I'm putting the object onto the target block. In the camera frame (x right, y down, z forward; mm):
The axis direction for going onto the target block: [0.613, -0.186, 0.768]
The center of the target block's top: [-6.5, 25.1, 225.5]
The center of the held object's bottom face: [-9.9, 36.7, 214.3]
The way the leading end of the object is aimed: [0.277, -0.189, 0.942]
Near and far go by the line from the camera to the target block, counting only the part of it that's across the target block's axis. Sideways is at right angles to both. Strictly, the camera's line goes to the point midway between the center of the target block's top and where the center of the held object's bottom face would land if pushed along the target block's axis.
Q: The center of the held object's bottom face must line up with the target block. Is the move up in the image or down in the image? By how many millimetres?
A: Up, 10.2 mm
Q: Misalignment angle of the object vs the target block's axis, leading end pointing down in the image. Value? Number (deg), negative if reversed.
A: -9
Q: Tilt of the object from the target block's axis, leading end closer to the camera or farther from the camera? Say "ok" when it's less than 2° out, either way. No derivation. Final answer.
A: Farther
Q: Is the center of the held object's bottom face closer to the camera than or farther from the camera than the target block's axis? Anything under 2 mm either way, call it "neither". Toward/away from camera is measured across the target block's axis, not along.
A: neither
